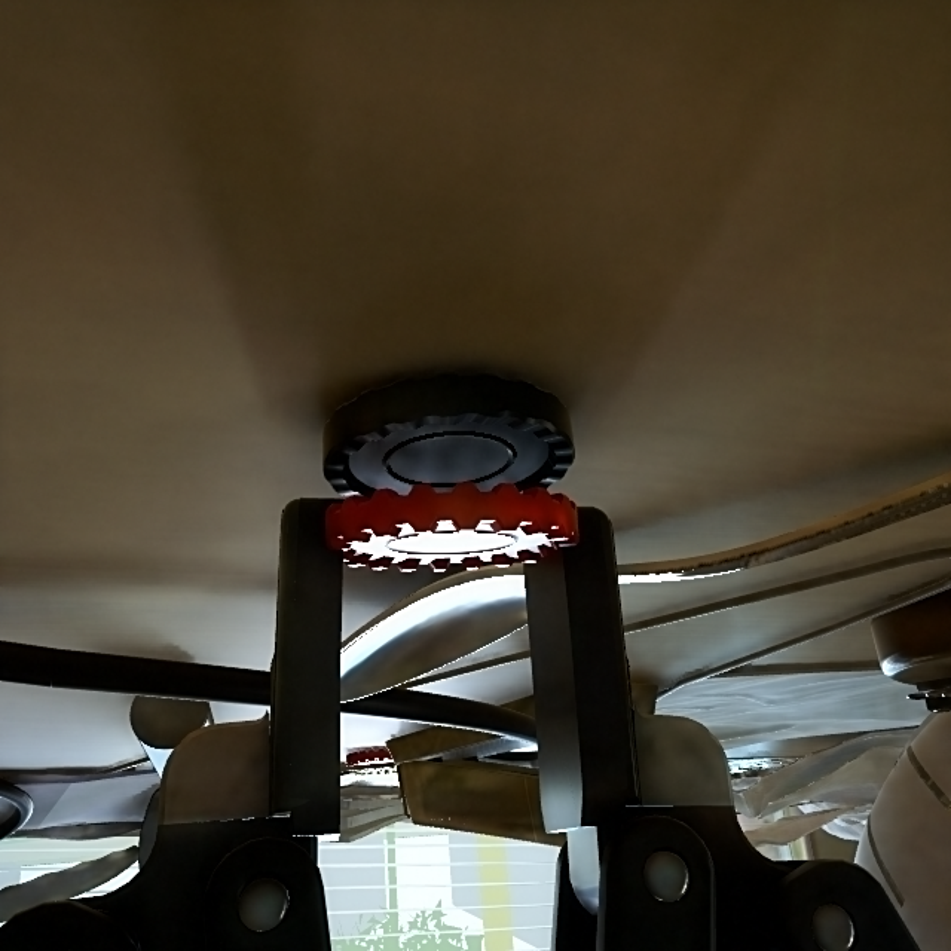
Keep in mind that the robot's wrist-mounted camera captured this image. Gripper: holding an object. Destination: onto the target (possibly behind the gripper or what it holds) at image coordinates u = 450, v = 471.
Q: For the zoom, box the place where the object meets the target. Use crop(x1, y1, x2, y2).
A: crop(250, 280, 720, 750)
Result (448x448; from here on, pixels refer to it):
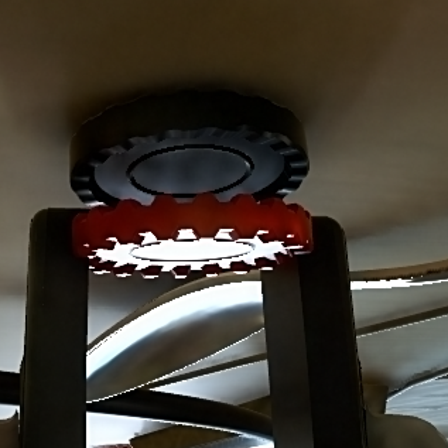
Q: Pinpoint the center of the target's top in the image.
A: [190, 182]
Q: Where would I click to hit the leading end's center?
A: [190, 220]
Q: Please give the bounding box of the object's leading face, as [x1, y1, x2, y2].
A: [69, 191, 310, 242]
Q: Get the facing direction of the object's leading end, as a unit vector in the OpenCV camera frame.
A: [-0.04, -0.97, 0.24]
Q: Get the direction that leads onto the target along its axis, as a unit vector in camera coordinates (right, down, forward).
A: [-0.08, -0.92, 0.39]
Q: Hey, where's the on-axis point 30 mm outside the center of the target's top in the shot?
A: [207, 412]
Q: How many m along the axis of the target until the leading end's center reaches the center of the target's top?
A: 0.005 m
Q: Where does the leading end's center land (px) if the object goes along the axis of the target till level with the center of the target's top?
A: [188, 188]
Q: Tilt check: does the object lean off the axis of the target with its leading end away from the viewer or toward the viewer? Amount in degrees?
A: 9° toward
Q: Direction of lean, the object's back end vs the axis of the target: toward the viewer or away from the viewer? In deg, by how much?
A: 9° away
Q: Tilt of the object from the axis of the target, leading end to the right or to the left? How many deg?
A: 2° right
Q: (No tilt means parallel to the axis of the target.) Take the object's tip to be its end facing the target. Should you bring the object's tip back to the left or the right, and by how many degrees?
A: The left, 2°
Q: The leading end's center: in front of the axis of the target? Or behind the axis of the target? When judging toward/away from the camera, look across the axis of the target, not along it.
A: behind
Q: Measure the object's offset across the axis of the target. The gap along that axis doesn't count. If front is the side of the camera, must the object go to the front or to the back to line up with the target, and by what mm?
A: To the front, 2 mm.
